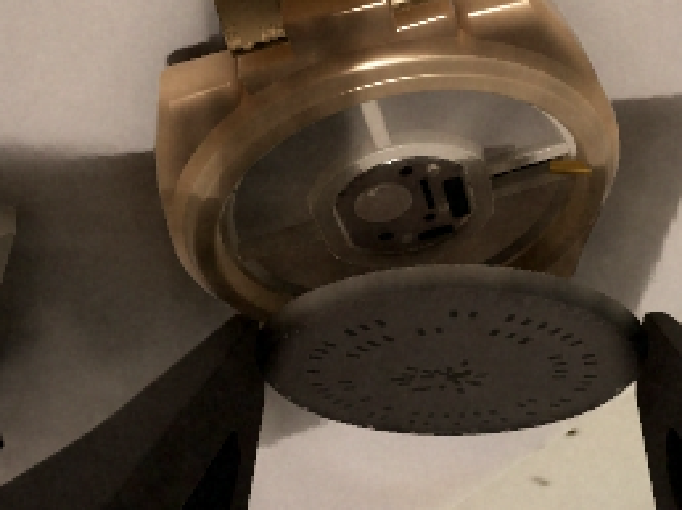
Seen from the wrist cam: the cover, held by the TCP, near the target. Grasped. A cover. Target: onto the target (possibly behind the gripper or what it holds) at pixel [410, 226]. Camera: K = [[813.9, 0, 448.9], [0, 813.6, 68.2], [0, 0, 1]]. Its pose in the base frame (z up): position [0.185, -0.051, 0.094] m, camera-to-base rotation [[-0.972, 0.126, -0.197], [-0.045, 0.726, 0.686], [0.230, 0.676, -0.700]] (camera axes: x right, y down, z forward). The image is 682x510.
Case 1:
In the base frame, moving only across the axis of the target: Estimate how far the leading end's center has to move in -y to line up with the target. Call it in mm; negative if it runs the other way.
+22.7

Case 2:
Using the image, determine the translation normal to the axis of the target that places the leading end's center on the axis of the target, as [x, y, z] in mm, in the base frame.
[4.7, -22.7, 0.0]

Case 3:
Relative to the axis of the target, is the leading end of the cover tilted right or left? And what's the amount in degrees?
13 degrees right

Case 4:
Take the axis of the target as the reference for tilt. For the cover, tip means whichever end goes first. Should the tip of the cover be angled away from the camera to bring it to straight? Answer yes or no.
yes

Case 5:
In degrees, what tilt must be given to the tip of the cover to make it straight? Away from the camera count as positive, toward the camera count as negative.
+2°

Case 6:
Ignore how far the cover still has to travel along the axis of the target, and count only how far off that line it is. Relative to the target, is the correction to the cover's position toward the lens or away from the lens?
Toward the lens

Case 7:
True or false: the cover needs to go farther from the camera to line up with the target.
False

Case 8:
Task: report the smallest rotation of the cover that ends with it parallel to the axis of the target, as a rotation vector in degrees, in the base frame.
[4, -13, 0]

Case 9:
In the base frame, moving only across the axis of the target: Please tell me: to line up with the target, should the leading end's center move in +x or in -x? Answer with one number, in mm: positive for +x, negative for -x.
+4.7

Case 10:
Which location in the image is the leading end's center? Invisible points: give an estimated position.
(451,357)

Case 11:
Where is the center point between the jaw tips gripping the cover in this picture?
(451,348)

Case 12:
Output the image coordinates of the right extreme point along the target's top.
(612,173)

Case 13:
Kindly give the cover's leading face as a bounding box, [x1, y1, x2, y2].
[257, 261, 647, 424]

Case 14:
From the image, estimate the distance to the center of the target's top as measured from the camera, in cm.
10.0 cm

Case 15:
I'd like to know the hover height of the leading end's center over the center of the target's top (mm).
6.3

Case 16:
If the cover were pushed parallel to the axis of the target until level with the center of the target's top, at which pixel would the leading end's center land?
(441,316)

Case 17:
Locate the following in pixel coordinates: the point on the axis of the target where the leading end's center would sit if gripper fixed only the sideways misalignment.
(421,270)
